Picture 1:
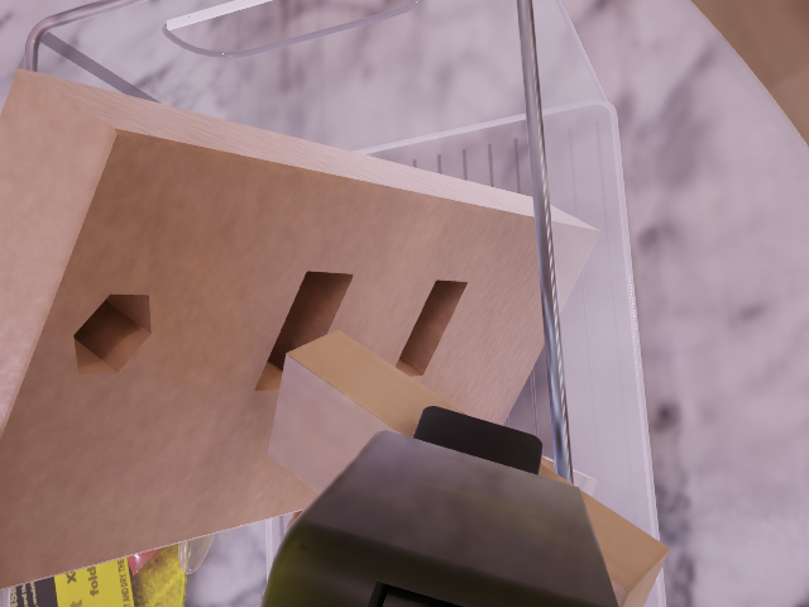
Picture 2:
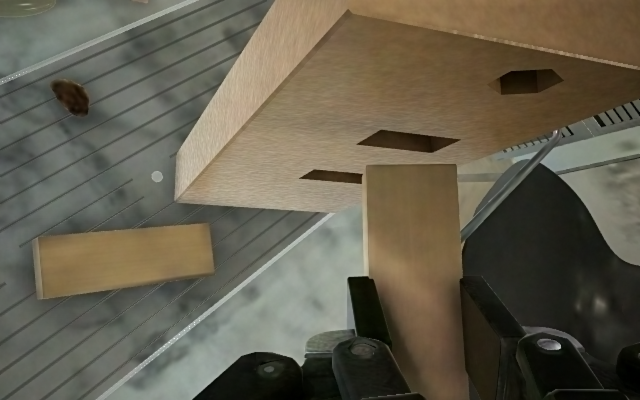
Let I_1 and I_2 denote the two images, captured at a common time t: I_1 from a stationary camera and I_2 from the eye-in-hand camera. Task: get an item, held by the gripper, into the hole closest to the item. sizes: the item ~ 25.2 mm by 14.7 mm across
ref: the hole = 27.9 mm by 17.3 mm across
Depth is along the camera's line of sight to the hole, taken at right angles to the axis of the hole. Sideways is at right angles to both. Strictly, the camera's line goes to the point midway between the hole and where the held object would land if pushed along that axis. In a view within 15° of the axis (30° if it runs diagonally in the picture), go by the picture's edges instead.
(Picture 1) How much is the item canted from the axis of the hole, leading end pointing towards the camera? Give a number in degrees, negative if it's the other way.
-1

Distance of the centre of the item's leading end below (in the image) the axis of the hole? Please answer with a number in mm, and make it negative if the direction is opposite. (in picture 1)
+10

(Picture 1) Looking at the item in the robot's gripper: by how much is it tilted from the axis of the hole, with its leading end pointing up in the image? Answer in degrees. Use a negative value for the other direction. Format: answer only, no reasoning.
0

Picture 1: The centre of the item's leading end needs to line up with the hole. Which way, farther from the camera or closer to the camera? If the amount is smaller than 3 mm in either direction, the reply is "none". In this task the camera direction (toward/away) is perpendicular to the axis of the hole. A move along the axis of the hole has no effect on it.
Farther

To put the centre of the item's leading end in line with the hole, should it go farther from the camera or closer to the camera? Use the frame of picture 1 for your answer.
Farther

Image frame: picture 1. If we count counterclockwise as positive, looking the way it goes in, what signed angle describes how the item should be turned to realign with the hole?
-20°

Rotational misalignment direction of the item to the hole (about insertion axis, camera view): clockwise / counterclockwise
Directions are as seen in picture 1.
counterclockwise
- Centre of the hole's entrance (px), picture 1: (305, 331)
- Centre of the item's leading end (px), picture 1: (302, 392)
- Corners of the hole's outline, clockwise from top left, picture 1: (306, 271), (354, 274), (303, 386), (254, 390)
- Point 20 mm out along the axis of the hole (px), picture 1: (375, 379)
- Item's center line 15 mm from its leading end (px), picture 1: (357, 431)
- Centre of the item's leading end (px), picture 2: (407, 170)
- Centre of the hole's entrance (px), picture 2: (408, 142)
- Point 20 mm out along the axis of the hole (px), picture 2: (409, 205)
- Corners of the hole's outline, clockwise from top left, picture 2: (355, 144), (380, 129), (461, 139), (431, 153)
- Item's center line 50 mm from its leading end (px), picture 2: (414, 348)
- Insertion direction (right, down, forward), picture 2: [0.00, -0.98, 0.18]
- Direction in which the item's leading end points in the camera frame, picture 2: [-0.01, -0.98, 0.19]
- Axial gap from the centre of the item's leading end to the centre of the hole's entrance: 12 mm
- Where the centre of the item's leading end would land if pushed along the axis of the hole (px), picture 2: (406, 129)
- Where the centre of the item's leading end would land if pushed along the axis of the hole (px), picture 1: (259, 361)
